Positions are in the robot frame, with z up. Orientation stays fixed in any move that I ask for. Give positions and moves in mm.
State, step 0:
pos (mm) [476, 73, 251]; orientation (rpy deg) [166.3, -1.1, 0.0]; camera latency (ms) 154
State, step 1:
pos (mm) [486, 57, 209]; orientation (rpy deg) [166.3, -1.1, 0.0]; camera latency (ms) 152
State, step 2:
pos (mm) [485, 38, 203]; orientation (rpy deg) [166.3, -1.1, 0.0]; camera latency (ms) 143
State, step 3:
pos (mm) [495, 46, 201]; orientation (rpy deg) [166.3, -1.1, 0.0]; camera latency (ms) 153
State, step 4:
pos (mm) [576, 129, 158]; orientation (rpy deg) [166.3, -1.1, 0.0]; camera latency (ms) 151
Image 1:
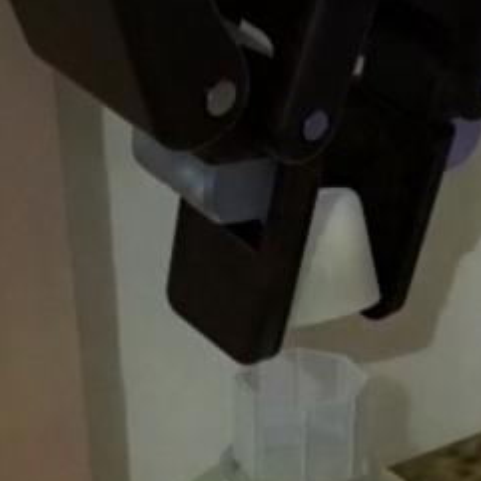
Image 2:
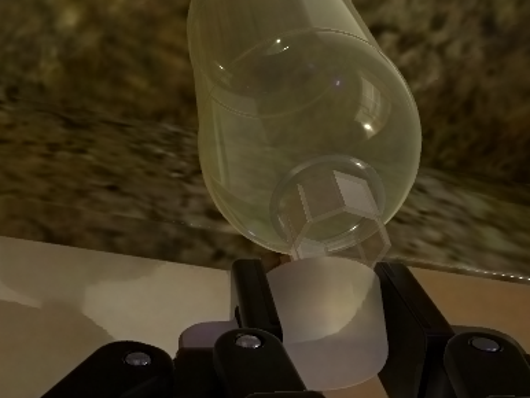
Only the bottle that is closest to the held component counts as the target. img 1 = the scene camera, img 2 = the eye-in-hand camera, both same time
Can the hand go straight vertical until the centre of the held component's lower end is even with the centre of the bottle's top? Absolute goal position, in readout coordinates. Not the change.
[576, 129, 150]
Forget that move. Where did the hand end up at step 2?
[485, 38, 203]
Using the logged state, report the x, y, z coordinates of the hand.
[576, 129, 158]
